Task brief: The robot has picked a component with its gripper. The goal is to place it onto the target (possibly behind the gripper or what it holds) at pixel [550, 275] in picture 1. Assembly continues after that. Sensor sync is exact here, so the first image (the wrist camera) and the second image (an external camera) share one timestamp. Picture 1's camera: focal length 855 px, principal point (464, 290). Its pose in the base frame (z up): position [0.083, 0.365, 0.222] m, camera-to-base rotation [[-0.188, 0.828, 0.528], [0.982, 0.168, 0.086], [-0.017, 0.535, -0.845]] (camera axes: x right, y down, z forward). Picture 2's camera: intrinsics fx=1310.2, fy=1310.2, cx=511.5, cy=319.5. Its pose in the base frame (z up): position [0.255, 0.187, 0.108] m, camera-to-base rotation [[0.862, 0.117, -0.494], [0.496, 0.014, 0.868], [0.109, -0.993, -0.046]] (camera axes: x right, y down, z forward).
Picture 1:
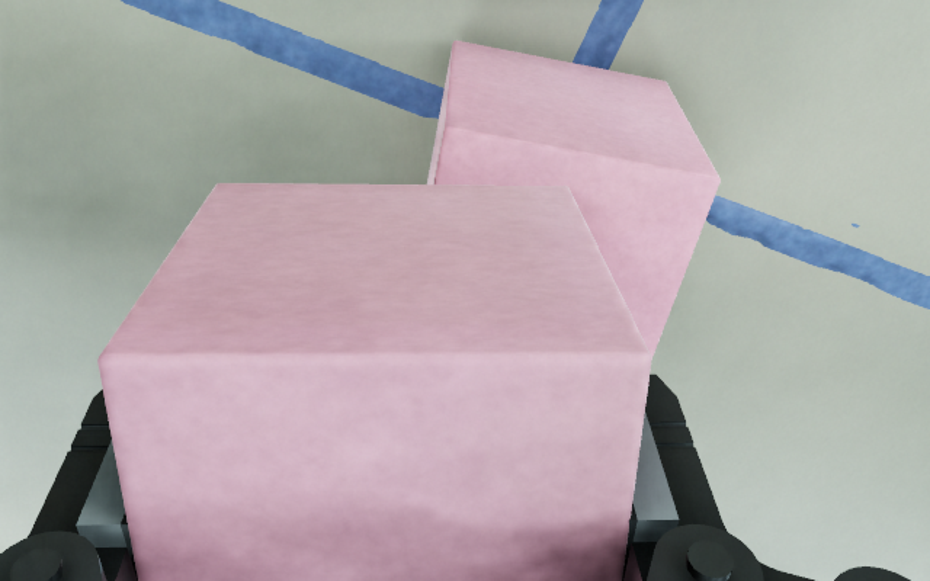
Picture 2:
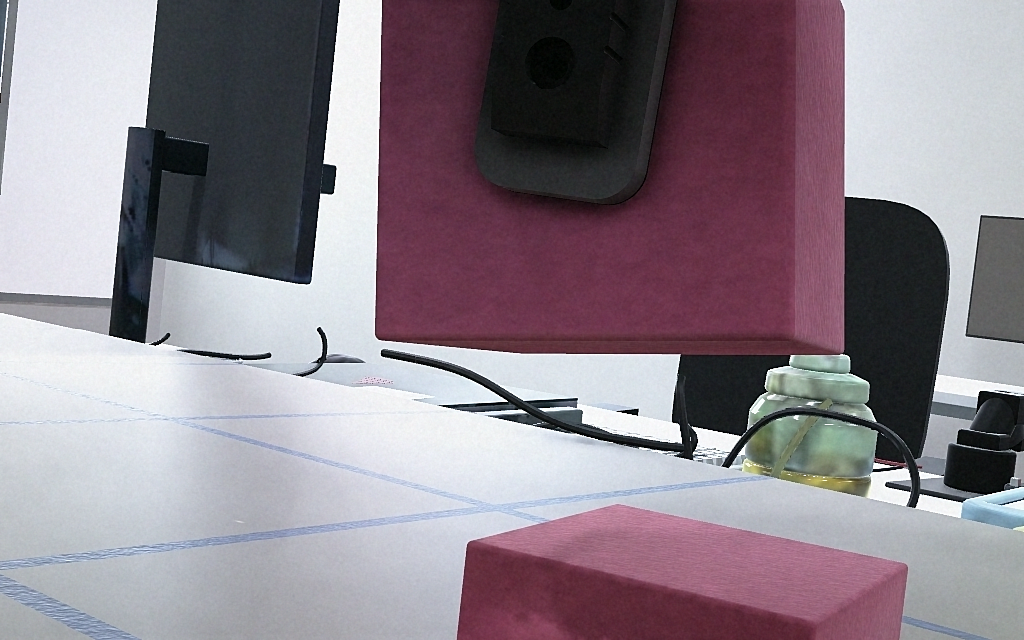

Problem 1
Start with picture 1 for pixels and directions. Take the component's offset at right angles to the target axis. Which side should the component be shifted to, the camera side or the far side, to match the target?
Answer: The far side, 8.9 mm.
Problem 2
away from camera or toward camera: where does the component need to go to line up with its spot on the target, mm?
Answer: away from camera, 8.9 mm
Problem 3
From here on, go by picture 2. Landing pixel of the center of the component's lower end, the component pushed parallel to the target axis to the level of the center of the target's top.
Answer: (603, 577)
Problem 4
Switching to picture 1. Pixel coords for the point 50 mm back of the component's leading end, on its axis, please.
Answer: (386, 520)
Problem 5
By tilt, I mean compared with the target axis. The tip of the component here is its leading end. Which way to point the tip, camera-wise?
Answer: Toward the camera.
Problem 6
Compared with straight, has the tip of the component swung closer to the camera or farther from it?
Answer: farther
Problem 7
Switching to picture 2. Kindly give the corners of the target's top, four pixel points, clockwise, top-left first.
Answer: (462, 539), (615, 501), (912, 563), (816, 623)
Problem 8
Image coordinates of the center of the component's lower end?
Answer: (629, 348)
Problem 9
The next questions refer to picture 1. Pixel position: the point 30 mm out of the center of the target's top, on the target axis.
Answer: (561, 357)
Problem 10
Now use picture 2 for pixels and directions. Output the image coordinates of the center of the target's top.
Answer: (698, 552)
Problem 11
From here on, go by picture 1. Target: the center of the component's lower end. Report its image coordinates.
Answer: (396, 334)
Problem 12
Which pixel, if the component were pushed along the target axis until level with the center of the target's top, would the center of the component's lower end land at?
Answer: (410, 240)
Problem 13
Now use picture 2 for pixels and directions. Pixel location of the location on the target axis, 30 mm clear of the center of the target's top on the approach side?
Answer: (718, 379)
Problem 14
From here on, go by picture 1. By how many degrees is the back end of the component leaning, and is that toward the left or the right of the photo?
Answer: 4°, toward the right.
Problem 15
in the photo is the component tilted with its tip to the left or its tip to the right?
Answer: left
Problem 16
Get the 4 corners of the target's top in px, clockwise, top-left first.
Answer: (443, 125), (724, 178), (639, 399), (399, 360)
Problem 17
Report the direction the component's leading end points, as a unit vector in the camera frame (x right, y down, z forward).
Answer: [-0.05, -0.43, 0.90]
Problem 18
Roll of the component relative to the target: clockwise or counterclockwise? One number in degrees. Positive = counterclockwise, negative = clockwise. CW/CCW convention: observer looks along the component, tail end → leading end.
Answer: 9
